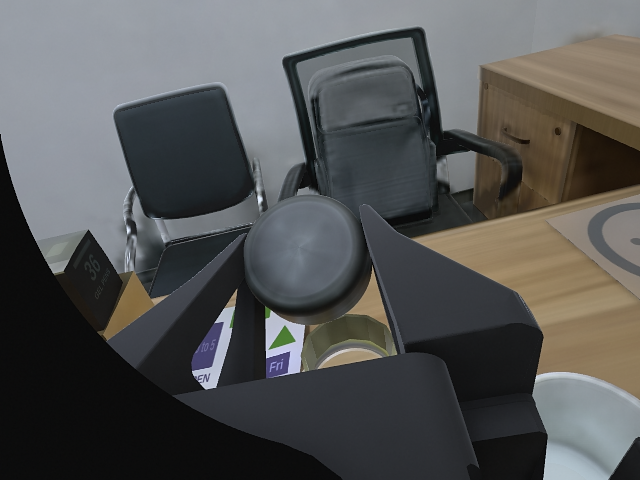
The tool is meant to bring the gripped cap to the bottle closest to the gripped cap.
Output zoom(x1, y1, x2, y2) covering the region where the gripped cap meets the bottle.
zoom(180, 160, 450, 430)
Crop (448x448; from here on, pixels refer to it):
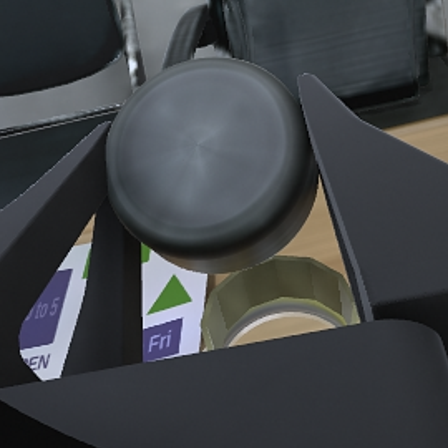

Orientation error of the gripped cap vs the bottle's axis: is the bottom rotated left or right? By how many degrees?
8 degrees right

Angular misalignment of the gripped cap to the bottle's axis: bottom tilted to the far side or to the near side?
Far side

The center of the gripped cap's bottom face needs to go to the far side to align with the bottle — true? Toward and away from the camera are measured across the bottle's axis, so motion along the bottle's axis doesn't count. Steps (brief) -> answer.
Bottom at (221, 176), bottle at (278, 314)
Gap along the axis ≈ 31.0 mm
Pushed straight on, it lands at (245, 274)
Its miss has a component of 46.5 px to the far side
Scale that way ≈ 3.37 px/mm
Offset = 46.5 / 3.37 = 13.8 mm
So: No

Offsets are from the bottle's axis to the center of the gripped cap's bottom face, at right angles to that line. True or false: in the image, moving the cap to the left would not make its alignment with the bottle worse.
False

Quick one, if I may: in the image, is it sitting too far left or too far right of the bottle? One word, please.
left

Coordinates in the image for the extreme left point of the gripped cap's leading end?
(130, 203)

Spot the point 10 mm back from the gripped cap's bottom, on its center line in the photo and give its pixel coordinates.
(209, 159)

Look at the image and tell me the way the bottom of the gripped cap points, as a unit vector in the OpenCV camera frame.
[0.23, 0.39, 0.89]

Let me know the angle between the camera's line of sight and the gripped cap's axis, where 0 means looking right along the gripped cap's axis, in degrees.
24

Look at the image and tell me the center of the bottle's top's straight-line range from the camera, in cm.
14.8 cm

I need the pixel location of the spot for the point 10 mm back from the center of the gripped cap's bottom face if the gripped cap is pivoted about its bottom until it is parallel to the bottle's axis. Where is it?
(212, 139)
